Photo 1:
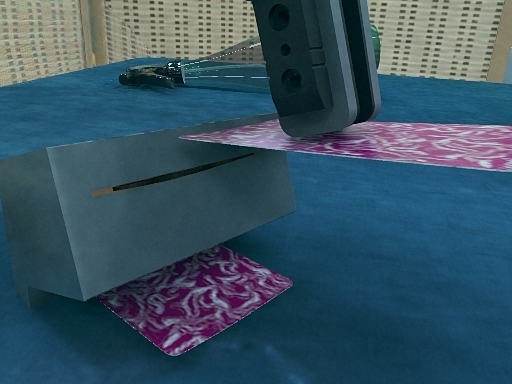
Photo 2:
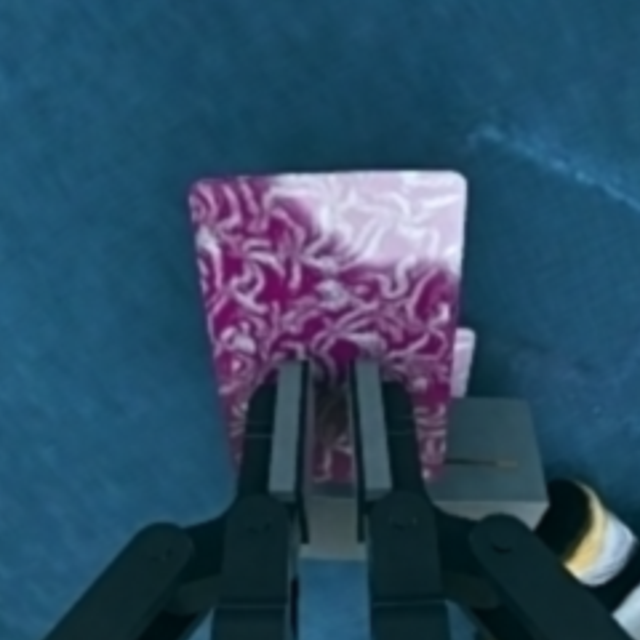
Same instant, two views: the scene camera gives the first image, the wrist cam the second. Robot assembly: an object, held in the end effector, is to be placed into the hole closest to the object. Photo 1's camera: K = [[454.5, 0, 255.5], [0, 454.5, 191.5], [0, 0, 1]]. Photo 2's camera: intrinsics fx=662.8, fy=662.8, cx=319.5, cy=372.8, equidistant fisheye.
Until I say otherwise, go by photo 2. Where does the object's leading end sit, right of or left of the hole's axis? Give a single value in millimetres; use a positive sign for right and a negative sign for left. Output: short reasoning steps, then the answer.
Leading end at (337, 482), hole at (401, 459)
Gap along the axis ≈ 3.5 mm
Pushed straight in, it lands at (337, 489)
Its miss has a component of 58.2 px left
Scale that way ≈ 3.49 px/mm
Offset = 58.2 / 3.49 = 16.7 mm
=> -16.7

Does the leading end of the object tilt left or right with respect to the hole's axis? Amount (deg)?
Right, 7°

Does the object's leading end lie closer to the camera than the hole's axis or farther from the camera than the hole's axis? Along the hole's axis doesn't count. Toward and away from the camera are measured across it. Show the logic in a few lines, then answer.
Photo 2: leading end at (337, 482), hole at (401, 459)
Photo 1: leading end at (235, 127), hole at (193, 170)
Let g be the gap along the axis, d the offset away from photo 2's camera, and s the offset to the right in photo 2
s ≈ -16.7 mm
In photo 2 it looks -10.3 mm out along the axis: 0.58 g + 0.81 d + 0.06 s = -10.3
In photo 1 it looks -12.9 mm across the axis (down is positive): 1.0 d - 0.06 s = -12.9
Solving: g = 3.4 mm, d = -13.9 mm
=> Closer

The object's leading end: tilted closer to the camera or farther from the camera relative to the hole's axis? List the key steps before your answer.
If it were straight, the object would be seen about 33° from end-on
It's seen about 44° from end-on
Its tail end leans 44 - 33 = 11° farther from the camera, so its leading end points closer to the camera
=> Closer
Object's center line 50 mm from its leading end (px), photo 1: (377, 136)
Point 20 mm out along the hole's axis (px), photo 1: (238, 165)
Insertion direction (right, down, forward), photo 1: [-0.73, 0.04, 0.68]
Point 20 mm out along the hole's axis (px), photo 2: (411, 417)
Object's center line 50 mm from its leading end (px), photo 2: (332, 330)
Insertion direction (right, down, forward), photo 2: [-0.04, 0.67, 0.74]
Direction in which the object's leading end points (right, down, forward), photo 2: [0.04, 0.80, 0.60]
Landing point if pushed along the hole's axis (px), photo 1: (228, 128)

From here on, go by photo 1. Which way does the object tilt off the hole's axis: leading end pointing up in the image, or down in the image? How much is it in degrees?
Up, 11°

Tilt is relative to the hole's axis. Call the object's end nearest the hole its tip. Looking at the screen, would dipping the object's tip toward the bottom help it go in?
Yes

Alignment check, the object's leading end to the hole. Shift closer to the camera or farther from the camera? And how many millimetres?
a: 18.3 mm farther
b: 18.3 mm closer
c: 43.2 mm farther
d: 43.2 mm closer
b
